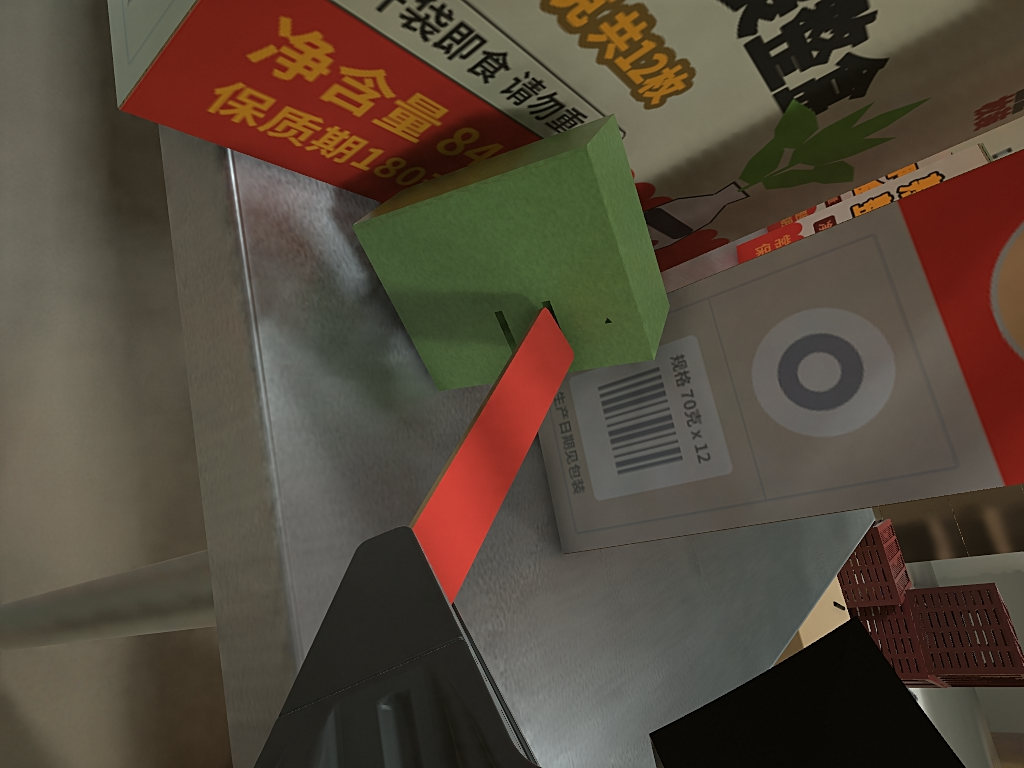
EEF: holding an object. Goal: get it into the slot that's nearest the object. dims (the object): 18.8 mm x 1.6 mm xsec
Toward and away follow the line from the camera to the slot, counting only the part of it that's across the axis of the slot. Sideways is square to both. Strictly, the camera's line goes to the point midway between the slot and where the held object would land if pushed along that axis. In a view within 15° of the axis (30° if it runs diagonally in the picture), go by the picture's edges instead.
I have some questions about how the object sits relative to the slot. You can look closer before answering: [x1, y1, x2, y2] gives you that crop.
[390, 210, 680, 500]
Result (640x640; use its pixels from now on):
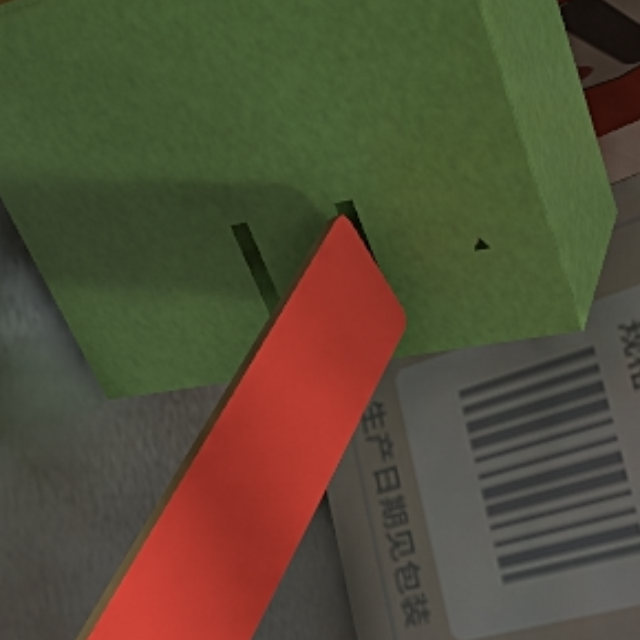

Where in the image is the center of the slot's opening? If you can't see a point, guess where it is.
(368, 265)

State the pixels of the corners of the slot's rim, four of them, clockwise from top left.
(334, 203), (352, 199), (401, 325), (383, 328)

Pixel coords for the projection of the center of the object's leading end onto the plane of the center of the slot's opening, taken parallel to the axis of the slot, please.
(380, 251)

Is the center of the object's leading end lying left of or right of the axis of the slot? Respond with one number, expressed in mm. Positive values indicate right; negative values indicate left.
0.5

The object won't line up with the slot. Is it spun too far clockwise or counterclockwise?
It's spun 6.1° too far counterclockwise.

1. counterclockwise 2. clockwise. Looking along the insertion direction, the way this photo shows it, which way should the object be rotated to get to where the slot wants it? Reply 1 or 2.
2

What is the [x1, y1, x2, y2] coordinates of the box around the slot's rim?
[334, 199, 401, 328]

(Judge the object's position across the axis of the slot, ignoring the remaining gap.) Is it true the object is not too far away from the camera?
Yes

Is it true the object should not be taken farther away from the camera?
No

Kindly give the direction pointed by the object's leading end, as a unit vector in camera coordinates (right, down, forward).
[0.39, -0.68, 0.63]

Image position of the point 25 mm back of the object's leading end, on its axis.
(300, 397)

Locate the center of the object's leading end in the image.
(371, 266)

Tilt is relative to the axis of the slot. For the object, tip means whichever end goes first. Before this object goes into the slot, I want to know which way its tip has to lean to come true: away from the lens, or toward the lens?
Away from the lens

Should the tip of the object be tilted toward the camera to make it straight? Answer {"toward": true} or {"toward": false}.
{"toward": false}

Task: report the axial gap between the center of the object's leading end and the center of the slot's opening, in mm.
4.1
